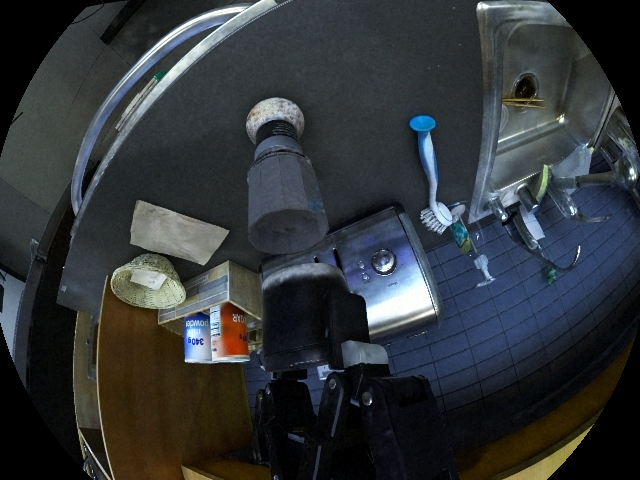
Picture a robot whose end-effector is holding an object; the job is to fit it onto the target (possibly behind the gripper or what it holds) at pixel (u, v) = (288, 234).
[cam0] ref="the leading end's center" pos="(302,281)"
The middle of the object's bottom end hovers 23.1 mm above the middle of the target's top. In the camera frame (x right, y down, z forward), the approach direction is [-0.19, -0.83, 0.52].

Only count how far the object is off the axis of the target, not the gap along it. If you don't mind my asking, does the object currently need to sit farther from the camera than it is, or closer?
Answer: closer

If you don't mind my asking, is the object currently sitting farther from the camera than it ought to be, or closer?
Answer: farther

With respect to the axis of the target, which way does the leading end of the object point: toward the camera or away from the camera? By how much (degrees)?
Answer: 0 degrees

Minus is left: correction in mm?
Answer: -4 mm

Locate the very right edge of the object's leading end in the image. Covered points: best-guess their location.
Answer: (342,274)

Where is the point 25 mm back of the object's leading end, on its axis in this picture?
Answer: (309,320)

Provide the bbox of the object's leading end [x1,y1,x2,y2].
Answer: [262, 262, 342, 295]

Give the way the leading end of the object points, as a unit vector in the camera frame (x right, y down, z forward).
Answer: [-0.20, -0.83, 0.53]

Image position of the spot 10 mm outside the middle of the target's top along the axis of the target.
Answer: (290,248)

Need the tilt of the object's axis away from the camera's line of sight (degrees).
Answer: 68

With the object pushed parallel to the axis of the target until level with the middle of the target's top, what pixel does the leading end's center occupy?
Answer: (297,249)

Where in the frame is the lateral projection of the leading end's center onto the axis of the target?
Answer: (293,269)

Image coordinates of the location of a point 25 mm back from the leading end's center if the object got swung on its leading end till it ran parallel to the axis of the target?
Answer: (309,320)
